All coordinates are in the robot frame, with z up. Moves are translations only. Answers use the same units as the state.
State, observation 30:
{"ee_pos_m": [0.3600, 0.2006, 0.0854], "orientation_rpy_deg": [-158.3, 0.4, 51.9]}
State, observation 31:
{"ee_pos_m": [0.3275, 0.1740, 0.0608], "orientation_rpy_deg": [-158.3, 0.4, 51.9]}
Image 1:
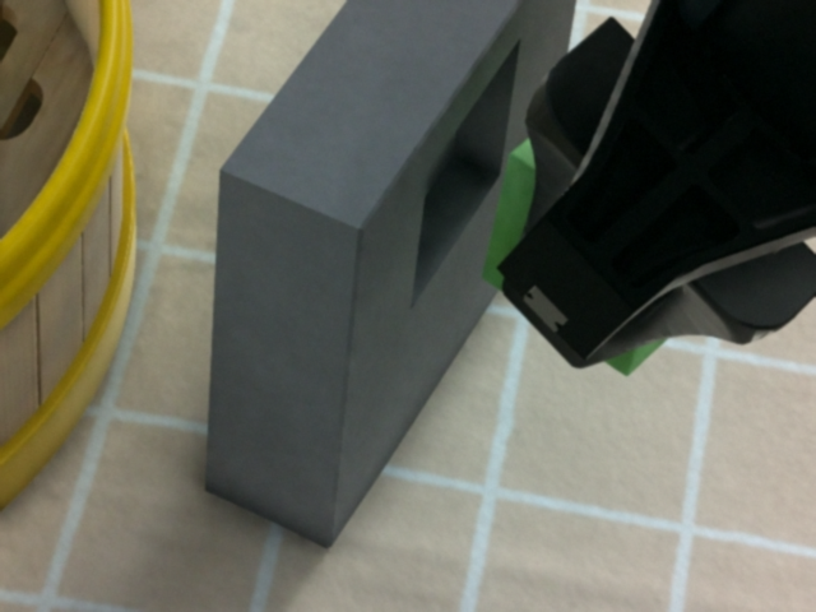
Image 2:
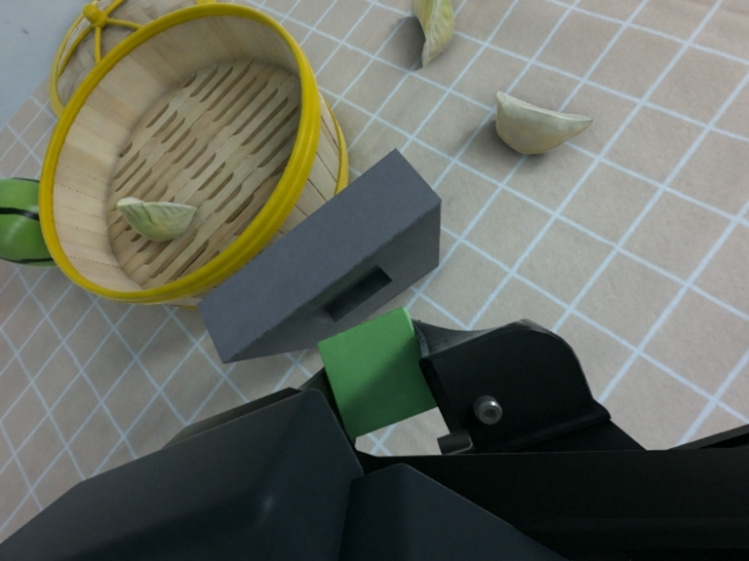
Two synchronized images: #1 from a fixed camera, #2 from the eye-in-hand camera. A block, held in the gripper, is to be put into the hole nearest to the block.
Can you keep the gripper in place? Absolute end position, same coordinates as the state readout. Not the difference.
[0.3275, 0.1740, 0.0608]

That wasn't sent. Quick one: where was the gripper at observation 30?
[0.3600, 0.2006, 0.0854]

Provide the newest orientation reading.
[-158.3, 0.4, 51.9]
